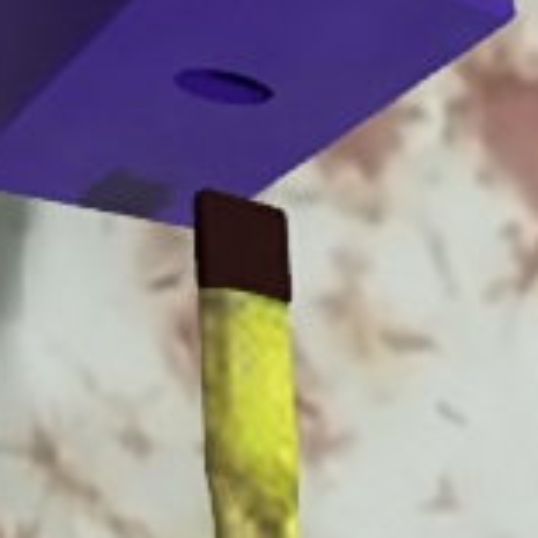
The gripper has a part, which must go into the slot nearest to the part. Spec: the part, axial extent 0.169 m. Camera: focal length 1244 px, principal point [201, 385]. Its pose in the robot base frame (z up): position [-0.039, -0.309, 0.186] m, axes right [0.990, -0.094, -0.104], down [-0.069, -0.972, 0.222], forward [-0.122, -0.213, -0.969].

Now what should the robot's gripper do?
Swing the part's tail end 4° right, pivoting on its leading end. Move the part 1.6 mm away from the camera. Then guide it straight in.
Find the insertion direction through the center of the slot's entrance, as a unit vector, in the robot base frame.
[-0.07, 0.87, -0.48]
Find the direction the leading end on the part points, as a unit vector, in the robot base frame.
[-0.01, 0.86, -0.50]
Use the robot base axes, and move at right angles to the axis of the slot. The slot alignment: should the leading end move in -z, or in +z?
-z
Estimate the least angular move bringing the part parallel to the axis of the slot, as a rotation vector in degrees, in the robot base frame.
[1, 2, 3]
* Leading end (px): [239, 200]
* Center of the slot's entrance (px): [223, 87]
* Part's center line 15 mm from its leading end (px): [247, 353]
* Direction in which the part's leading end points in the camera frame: [-0.04, -0.95, 0.31]
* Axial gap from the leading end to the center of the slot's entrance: 12.8 mm
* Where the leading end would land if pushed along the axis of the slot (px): [224, 78]
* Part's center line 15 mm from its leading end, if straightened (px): [258, 353]
